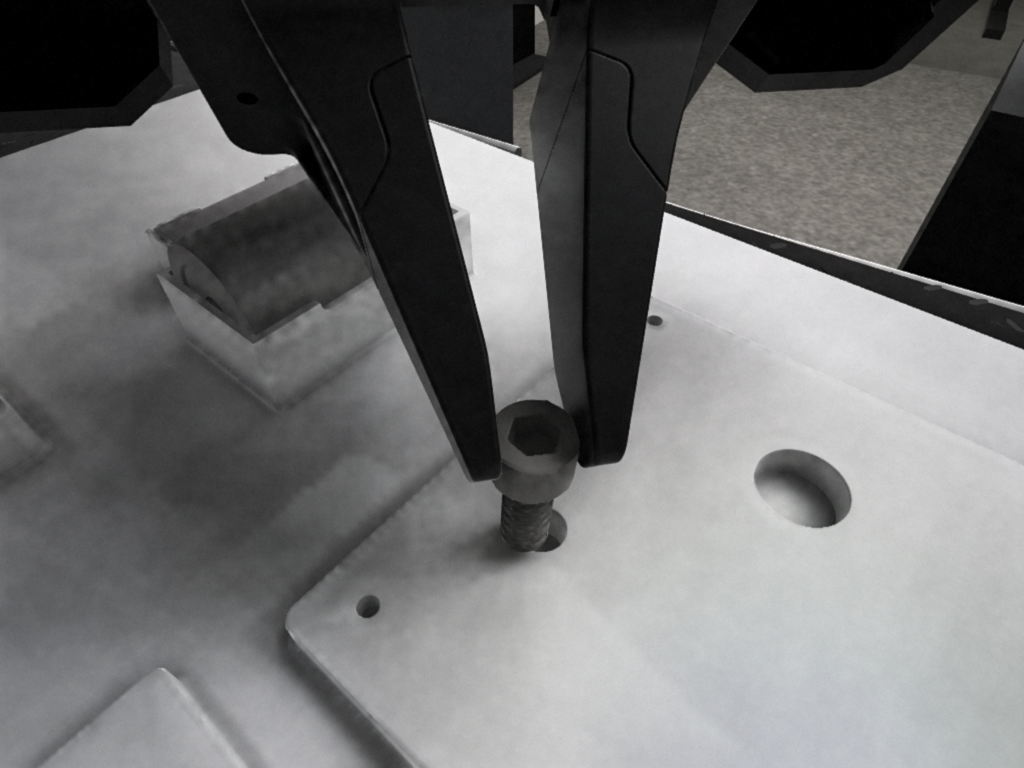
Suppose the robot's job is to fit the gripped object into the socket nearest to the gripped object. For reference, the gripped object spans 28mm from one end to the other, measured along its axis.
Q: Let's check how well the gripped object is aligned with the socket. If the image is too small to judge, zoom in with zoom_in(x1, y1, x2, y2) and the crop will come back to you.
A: zoom_in(390, 360, 620, 590)
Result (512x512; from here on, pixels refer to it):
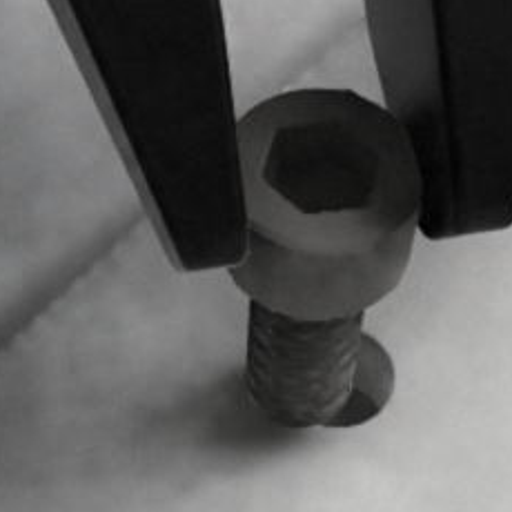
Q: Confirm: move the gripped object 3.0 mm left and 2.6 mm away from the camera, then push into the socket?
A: Not yet. That move goes the wrong way. Swing the gripped object's back end 3 degrees left and 2 degrees away from the camera, pivoting on its bottom. Shift the gripped object 3.0 mm right and 2.6 mm away from the camera. Then push it straight in.
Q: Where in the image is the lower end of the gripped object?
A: [298, 381]
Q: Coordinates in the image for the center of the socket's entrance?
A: [337, 375]
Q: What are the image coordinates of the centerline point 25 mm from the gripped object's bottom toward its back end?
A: [318, 196]
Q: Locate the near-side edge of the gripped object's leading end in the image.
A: [295, 432]
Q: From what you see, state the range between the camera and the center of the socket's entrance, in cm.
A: 11.2 cm
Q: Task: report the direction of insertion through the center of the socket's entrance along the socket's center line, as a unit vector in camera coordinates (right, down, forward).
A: [0.01, 0.68, 0.73]
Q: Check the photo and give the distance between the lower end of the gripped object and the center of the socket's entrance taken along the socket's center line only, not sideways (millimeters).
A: 3.2 mm
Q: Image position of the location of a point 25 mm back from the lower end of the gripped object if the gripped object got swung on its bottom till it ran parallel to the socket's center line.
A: [301, 181]
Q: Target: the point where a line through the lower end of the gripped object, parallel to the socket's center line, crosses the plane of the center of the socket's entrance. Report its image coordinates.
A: [297, 402]
